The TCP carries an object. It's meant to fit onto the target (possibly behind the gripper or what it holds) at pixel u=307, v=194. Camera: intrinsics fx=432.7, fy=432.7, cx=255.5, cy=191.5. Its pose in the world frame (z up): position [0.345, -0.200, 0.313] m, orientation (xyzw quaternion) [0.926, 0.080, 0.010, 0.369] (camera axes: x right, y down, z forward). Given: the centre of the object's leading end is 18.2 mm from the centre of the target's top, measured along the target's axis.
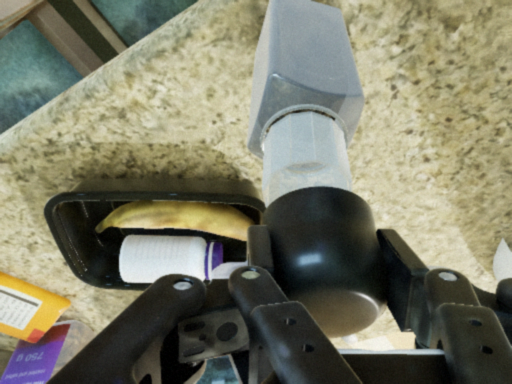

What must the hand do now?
Swing the object's back end 4.4° toward the viewer, pivoting on its leading end. Move the object 2.9 mm to the left. Then slide it straight on.

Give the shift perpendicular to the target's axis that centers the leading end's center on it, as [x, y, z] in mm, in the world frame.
[-2.7, -1.0, 0.0]

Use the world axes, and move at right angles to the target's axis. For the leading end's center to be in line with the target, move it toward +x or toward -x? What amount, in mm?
2.7 mm -x

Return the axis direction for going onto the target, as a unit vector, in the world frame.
[0.00, 0.00, -1.00]

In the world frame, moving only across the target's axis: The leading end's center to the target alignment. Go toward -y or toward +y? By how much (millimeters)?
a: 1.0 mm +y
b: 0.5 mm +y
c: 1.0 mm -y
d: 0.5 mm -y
c
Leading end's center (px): (316, 224)
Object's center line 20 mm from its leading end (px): (320, 265)
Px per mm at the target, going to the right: 2.3
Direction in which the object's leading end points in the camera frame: [0.02, -0.74, 0.67]
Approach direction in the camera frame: [0.04, -0.69, 0.73]
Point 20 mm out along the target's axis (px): (309, 228)
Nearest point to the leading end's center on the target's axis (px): (309, 225)
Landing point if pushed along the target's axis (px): (314, 194)
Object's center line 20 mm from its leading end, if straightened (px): (319, 263)
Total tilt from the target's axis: 4.4°
